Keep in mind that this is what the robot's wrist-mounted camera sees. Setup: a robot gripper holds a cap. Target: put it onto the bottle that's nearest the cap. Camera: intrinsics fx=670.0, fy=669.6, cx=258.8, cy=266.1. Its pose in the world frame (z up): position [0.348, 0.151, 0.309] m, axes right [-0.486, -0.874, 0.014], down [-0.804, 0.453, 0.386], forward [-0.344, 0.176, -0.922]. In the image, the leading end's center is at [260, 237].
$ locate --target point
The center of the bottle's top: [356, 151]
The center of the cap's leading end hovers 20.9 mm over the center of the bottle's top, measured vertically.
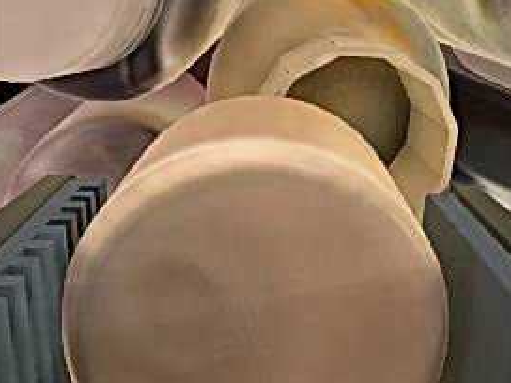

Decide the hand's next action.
Move the cap 17.8 mm right and 2.0 mm towards the camera. Then guide it straight on.
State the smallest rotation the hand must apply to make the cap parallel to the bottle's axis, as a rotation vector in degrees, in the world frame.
[0, -1, 0]
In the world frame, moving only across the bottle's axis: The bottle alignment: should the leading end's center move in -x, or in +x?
-x
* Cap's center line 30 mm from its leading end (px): [259, 335]
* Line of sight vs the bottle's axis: 16°
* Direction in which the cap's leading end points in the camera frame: [0.00, -0.37, 0.93]
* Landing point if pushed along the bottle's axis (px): [258, 195]
